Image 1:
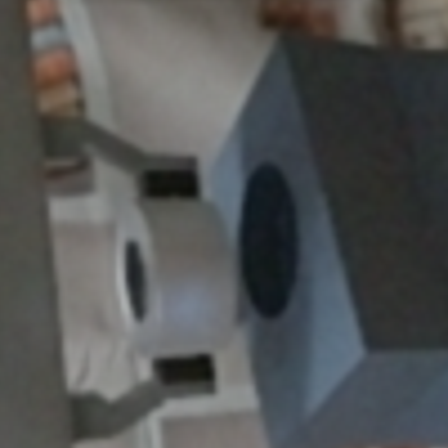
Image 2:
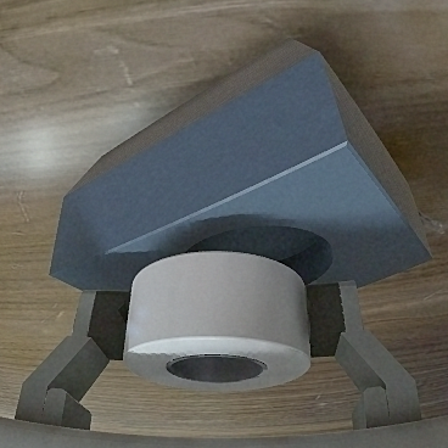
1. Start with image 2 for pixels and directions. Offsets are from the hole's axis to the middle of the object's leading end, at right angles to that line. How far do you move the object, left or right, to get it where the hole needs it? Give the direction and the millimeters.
13 mm right
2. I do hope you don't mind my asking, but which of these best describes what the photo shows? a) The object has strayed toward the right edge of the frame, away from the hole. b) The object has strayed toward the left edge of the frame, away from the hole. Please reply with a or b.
b
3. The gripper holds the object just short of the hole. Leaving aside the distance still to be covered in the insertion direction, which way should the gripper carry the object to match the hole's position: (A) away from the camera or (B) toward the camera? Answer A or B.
A
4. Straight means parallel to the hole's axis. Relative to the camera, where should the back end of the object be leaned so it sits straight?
Away from the camera
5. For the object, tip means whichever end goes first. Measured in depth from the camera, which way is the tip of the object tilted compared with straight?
Away from the camera
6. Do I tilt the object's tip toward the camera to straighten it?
Yes.
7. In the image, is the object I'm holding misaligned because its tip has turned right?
Yes
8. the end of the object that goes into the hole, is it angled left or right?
right
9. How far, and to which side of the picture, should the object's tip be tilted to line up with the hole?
3° to the left
